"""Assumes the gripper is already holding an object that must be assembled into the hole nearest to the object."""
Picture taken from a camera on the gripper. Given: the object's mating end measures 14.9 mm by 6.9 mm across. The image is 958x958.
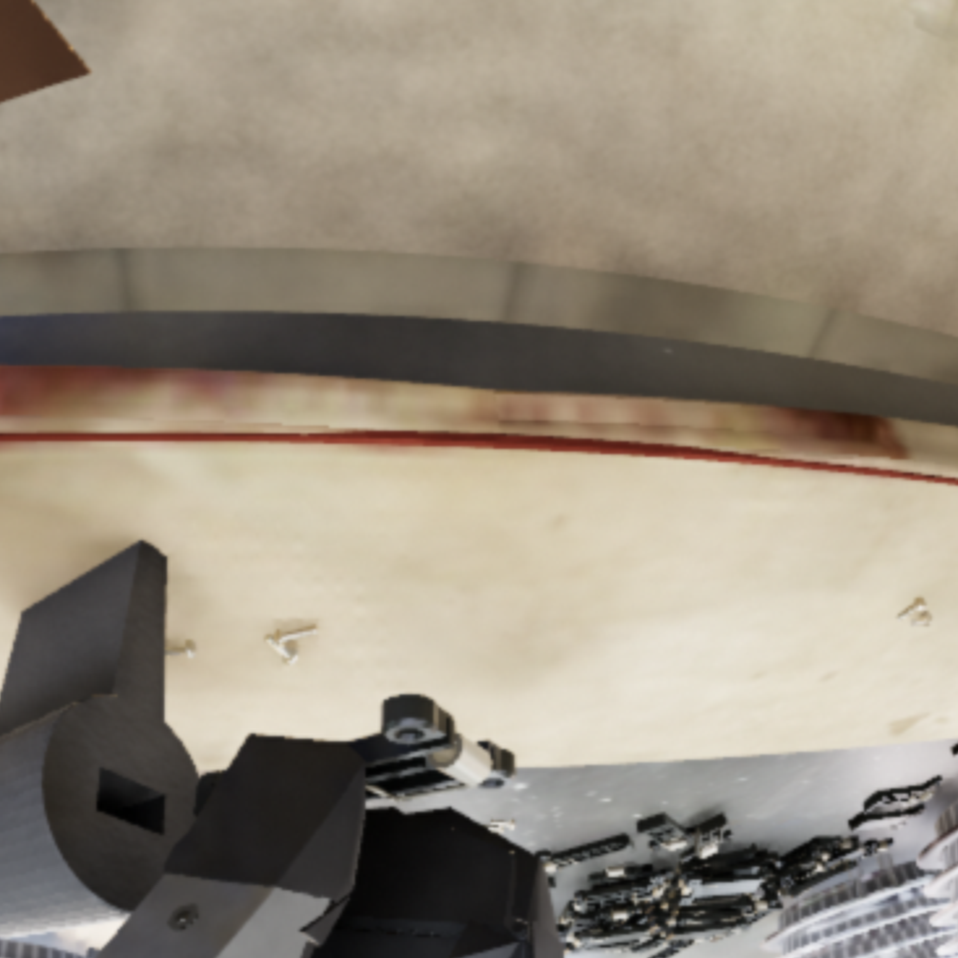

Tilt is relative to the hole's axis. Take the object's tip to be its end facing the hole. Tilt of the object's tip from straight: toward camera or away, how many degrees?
Away, 3.6°
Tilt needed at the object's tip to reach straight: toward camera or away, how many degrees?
Toward, 3.6°
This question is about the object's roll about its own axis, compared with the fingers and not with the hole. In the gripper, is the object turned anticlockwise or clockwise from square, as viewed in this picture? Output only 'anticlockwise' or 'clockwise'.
anticlockwise
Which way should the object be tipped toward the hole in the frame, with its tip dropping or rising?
dropping
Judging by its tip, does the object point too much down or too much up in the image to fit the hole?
up
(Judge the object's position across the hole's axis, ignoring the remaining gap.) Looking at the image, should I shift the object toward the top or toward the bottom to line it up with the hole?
Shift it toward the top of the image.
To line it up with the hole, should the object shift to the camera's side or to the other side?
the camera's side
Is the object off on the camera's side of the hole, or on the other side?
the other side
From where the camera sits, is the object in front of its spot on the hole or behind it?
behind
